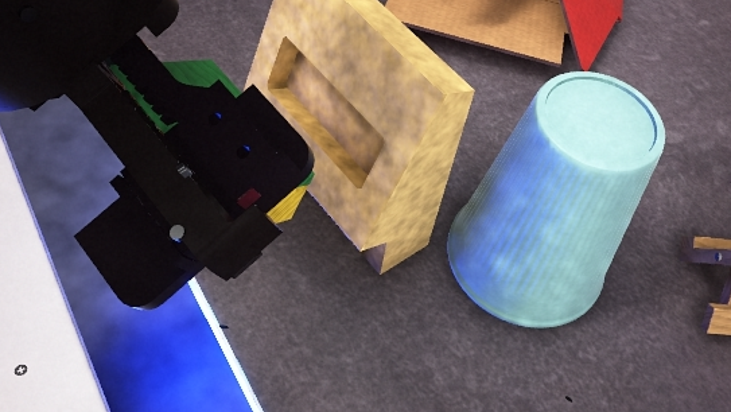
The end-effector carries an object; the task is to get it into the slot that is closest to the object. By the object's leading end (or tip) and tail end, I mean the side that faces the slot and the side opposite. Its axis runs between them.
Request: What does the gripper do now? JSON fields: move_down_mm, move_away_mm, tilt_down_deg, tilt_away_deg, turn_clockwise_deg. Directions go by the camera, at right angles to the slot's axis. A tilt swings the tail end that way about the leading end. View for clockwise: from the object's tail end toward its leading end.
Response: {"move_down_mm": -6.7, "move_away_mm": -6.2, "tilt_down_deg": -1, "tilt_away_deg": 4, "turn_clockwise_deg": -2}
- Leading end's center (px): [252, 137]
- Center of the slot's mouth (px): [321, 111]
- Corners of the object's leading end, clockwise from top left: [212, 57], [317, 173], [293, 220], [194, 106]
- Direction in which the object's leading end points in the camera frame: [0.60, -0.24, 0.77]
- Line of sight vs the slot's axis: 49.0 degrees
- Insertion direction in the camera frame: [0.65, -0.22, 0.73]
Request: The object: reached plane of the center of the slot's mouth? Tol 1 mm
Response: No
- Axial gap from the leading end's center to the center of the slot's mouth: 34 mm
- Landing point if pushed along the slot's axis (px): [314, 128]
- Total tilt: 4.0 degrees
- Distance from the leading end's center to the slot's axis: 9 mm
